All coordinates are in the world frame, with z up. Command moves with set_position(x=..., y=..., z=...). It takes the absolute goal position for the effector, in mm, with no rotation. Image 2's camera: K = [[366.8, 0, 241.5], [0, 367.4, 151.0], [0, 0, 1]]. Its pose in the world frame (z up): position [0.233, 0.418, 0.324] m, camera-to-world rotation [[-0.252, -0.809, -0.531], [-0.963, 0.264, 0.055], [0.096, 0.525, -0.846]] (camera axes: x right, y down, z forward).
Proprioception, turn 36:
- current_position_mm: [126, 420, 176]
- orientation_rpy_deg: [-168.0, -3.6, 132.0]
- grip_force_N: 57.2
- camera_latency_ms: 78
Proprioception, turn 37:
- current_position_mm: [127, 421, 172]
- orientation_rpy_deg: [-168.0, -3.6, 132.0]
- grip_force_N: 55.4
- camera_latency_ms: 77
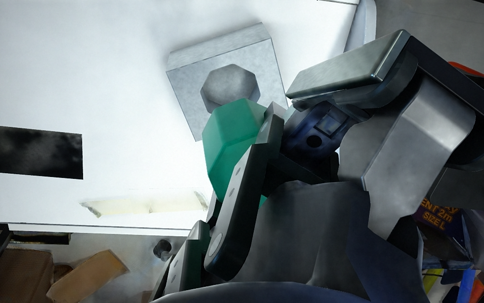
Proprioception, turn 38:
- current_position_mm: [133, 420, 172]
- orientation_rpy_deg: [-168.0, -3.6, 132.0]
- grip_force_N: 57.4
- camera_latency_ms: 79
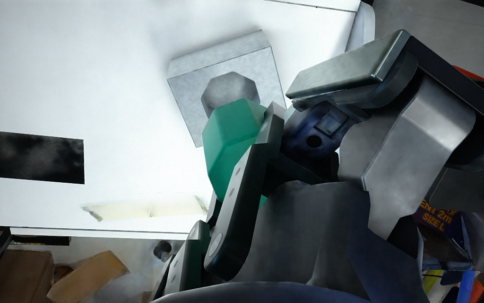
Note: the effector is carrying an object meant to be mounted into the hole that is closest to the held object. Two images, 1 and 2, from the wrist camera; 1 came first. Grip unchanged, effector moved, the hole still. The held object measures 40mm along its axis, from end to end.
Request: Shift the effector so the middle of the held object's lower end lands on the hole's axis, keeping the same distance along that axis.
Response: set_position(x=120, y=423, z=172)
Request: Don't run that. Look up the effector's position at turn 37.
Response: [127, 421, 172]
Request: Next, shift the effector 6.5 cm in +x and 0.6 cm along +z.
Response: set_position(x=198, y=420, z=178)
